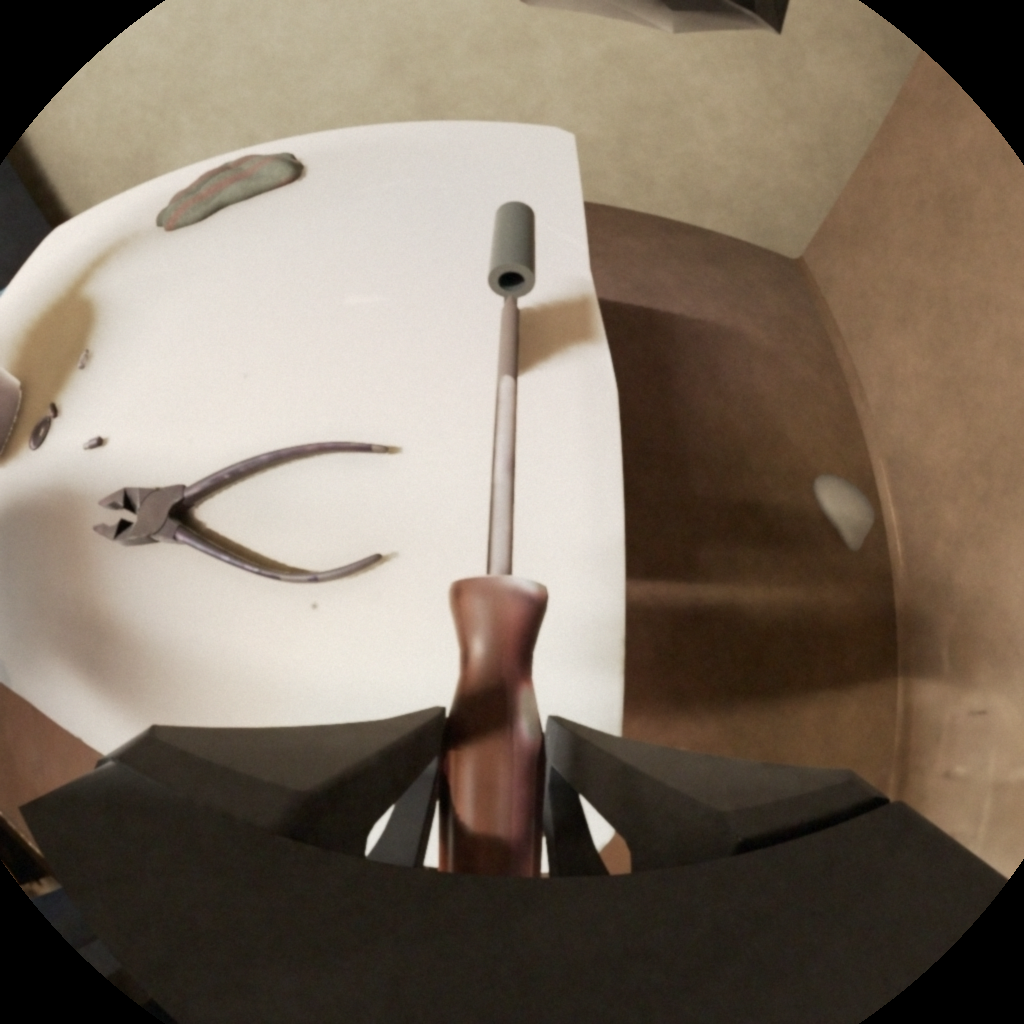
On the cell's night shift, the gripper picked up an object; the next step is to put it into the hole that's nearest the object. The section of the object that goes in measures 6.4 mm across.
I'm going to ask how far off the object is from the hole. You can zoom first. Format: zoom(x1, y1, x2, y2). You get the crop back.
zoom(460, 230, 610, 380)
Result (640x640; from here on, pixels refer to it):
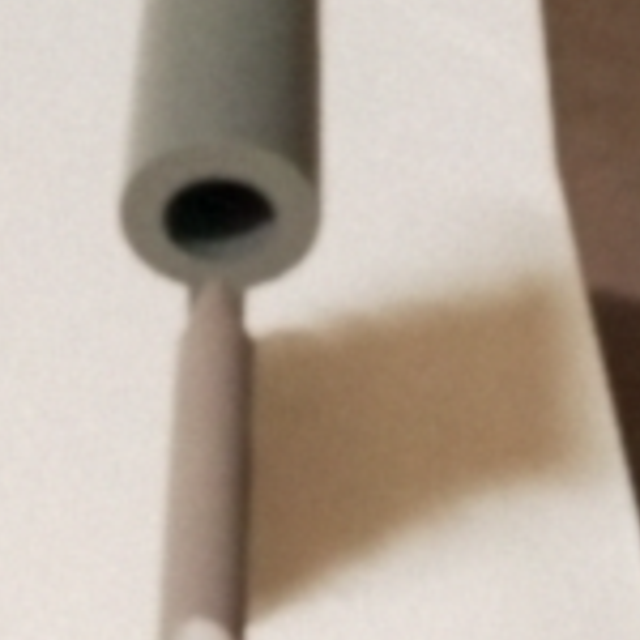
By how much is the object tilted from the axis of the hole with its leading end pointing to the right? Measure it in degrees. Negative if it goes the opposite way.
-0.1
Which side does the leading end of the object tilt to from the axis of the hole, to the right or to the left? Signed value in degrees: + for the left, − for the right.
+0.1
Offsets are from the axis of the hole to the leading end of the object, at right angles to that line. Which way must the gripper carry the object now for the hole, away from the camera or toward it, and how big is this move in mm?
Away from the camera, 3.7 mm.
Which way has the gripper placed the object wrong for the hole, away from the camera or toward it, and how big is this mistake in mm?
Toward the camera, 3.7 mm.
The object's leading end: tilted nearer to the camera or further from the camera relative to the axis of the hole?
Further
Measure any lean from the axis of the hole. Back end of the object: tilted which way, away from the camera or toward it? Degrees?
Toward the camera, 1.8°
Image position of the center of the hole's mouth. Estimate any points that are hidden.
[220, 220]
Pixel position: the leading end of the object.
[218, 285]
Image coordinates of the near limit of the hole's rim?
[222, 176]
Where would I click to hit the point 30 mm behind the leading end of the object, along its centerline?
[205, 550]
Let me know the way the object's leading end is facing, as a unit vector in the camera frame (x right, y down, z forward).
[0.03, -0.93, 0.36]
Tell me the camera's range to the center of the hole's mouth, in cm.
16.6 cm
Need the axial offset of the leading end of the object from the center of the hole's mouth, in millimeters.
13.2 mm
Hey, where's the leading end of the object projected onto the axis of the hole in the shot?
[214, 318]
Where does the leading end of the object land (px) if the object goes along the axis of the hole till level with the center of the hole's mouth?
[223, 188]
